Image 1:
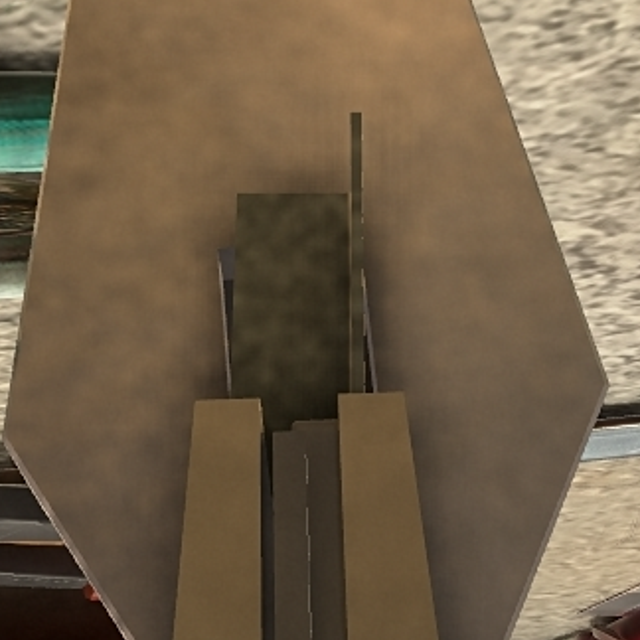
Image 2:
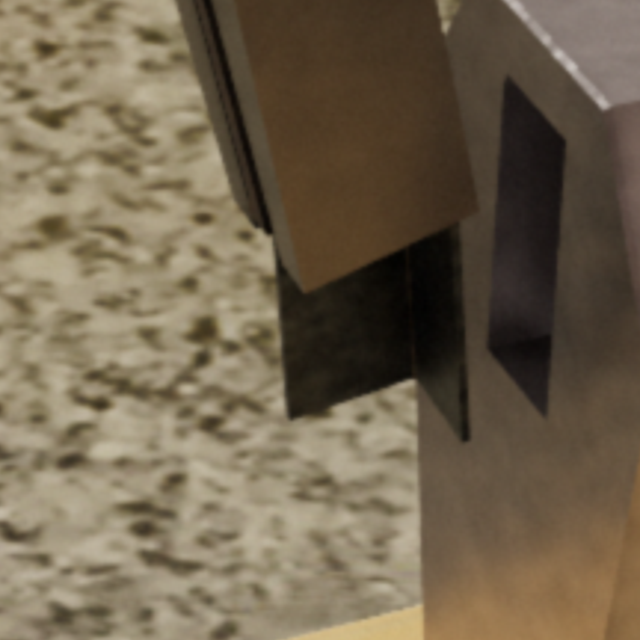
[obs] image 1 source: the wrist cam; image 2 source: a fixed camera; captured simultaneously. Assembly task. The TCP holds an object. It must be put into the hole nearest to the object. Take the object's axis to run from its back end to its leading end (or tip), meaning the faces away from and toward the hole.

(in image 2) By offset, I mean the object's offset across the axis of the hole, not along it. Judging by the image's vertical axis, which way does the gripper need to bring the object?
Up

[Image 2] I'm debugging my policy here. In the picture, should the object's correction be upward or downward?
Upward

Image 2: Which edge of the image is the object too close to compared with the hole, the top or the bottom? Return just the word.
bottom

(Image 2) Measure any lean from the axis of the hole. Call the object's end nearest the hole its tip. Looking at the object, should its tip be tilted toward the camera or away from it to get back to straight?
away

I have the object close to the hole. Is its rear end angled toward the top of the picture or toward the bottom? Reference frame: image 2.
Bottom

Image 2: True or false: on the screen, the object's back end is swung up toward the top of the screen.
False

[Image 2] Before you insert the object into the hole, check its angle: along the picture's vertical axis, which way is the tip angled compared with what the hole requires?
Up

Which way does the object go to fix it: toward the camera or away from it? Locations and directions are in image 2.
Toward the camera, 1.3 mm.

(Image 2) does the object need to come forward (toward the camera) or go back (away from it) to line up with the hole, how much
forward, 1.3 mm
